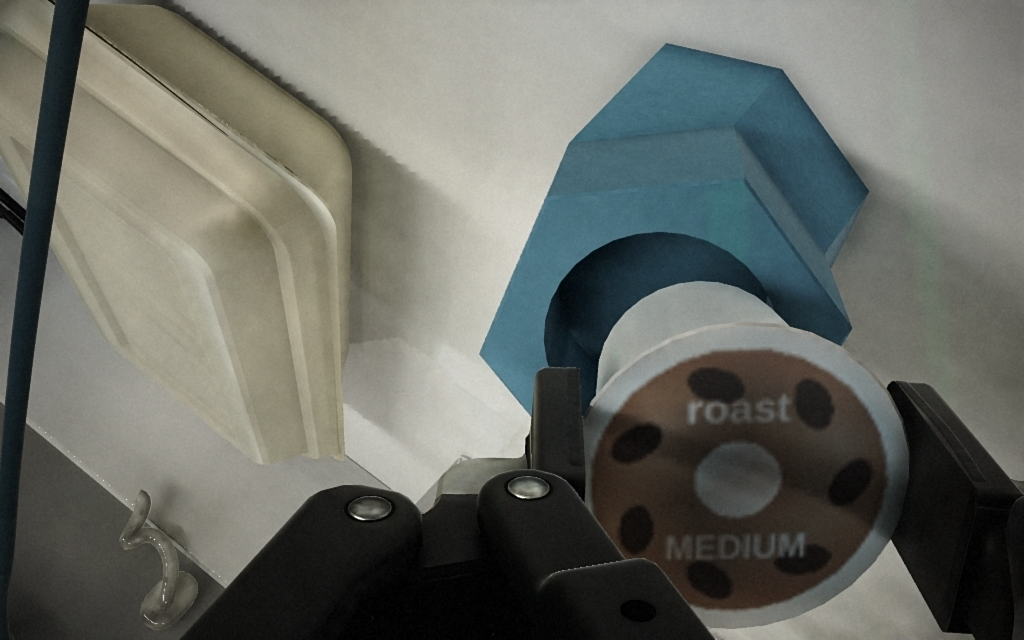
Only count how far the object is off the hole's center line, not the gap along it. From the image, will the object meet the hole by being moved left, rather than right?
Yes
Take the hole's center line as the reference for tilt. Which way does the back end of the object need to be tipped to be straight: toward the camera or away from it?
The back end needs to be tipped away from the camera.
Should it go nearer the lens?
Yes
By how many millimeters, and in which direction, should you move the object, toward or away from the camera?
4.2 mm toward the camera
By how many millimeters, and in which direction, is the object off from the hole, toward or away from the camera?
4.2 mm away from the camera
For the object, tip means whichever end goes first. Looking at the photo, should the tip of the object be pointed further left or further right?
It should be pointed further right.
